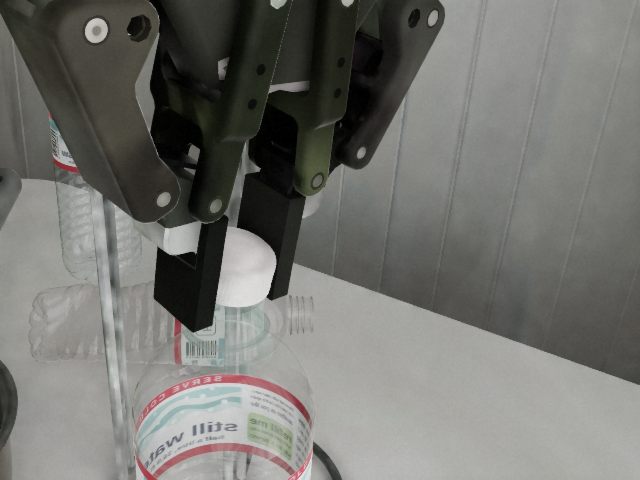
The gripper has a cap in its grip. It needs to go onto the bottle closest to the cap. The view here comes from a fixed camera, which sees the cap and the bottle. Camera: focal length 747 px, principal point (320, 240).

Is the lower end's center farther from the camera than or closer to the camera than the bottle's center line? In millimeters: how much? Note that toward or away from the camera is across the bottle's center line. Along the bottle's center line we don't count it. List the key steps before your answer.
Lower end at (227, 278), bottle at (226, 323)
Gap along the axis ≈ 14.5 mm
Pushed straight on, it lands at (227, 316)
Its miss has a component of 7.1 px farther from the camera
Scale that way ≈ 1.73 px/mm
Offset = 7.1 / 1.73 = 4.1 mm
Final answer: farther, 4.1 mm
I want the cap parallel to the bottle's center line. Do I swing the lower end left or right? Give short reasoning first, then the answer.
Lower end at (227, 278)
10 mm back along its center line: (234, 253)
If it were straight, that would be at (228, 250)
The difference has a component of 6.4 px right
At about 3.23 px/mm, that's 6.4 / 3.23 = 2.0 mm
Its top leans asin(2.0 / 10) = 12° that way, so its lower end points left
Final answer: right
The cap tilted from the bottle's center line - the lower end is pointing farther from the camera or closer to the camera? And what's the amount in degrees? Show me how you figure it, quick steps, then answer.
If it were straight, the cap would be seen about 59° from end-on
It's seen about 52° from end-on
Its top leans 59 - 52 = 7° closer to the camera, so its lower end points farther from the camera
Final answer: farther, 7°
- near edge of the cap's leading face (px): (226, 306)
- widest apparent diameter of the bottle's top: 87 px
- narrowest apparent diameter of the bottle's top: 49 px
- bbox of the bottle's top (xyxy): [182, 299, 269, 349]
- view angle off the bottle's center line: 56°
